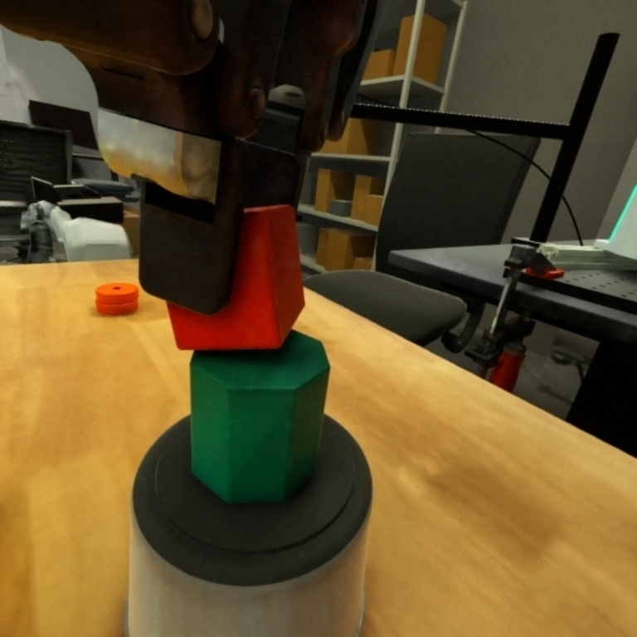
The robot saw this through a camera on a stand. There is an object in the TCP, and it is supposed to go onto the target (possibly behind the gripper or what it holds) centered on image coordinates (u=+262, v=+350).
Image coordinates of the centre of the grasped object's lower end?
[248, 326]

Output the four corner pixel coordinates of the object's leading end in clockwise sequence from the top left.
[175, 352], [225, 310], [306, 307], [281, 349]

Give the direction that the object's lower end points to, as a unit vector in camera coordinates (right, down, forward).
[0.09, 0.94, 0.33]

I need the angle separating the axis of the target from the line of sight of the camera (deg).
62 degrees

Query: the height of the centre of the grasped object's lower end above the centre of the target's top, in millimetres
4 mm

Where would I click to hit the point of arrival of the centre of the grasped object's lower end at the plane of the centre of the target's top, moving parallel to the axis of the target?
[248, 339]

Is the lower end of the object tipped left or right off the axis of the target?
right

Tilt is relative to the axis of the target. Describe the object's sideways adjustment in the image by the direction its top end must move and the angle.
Right, 11°

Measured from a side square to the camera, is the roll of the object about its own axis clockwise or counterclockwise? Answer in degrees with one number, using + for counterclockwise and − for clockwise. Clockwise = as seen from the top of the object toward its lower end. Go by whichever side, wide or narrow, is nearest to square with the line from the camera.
-23

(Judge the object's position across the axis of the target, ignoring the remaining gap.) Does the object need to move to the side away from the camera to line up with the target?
No

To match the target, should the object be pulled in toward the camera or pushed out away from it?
Pulled in

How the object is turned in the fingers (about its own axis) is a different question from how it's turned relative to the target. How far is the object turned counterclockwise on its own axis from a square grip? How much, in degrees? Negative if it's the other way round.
+7

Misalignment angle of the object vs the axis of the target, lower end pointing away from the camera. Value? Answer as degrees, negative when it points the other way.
-5
